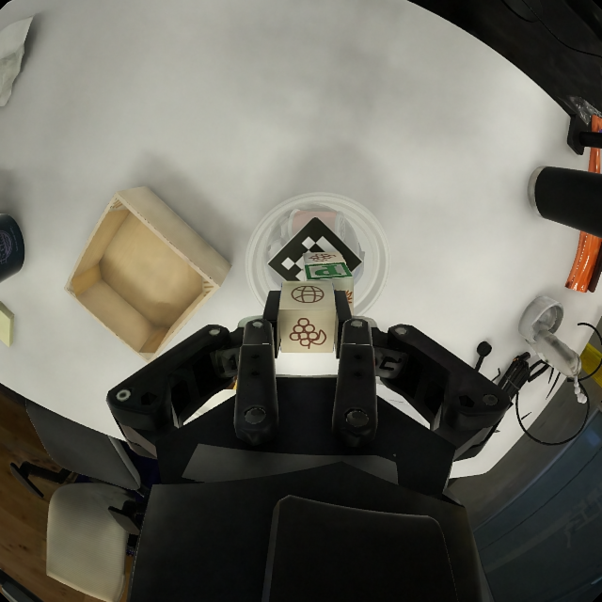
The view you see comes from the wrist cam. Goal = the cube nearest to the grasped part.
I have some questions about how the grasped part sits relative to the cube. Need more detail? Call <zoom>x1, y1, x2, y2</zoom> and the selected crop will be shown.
<zoom>260, 240, 420, 400</zoom>
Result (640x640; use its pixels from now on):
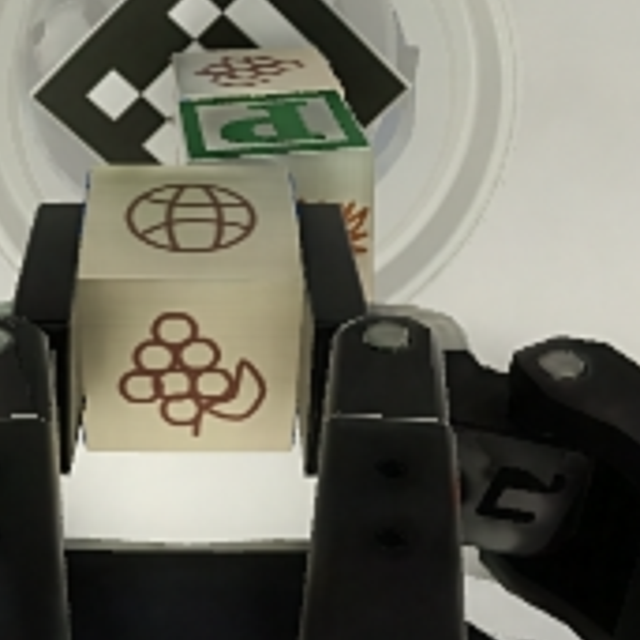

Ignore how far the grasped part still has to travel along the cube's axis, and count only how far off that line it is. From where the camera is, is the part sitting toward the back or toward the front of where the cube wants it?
front

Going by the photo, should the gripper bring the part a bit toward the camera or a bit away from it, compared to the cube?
A bit away from the camera, 5.3 mm.

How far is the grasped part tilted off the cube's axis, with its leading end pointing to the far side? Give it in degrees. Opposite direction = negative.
-7

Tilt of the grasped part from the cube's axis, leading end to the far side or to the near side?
near side

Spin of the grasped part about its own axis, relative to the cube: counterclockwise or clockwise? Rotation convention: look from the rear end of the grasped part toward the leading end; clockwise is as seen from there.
clockwise

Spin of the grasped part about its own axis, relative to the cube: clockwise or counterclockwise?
clockwise

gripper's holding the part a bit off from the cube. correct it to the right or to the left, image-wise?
to the right

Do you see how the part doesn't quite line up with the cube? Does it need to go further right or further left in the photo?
It needs to go further right.

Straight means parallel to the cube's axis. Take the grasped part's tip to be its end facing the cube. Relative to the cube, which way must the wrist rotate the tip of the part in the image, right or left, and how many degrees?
Left, 5 degrees

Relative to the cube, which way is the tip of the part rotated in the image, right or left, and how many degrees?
Right, 5 degrees

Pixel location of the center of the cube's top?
(283, 240)

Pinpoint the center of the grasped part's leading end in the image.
(189, 248)

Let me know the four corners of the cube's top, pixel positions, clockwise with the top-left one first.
(184, 159), (376, 144), (374, 314), (195, 330)

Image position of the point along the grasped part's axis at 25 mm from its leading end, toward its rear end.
(189, 351)

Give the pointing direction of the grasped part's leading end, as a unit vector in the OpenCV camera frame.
[0.01, -0.55, 0.84]

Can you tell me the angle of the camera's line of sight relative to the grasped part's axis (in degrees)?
33°

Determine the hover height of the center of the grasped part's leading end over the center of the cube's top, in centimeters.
0.56 cm

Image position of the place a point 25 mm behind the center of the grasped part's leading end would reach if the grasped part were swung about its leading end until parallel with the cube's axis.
(201, 329)

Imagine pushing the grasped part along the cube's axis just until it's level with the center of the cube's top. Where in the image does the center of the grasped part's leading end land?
(186, 233)

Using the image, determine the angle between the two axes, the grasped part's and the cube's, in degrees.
9°
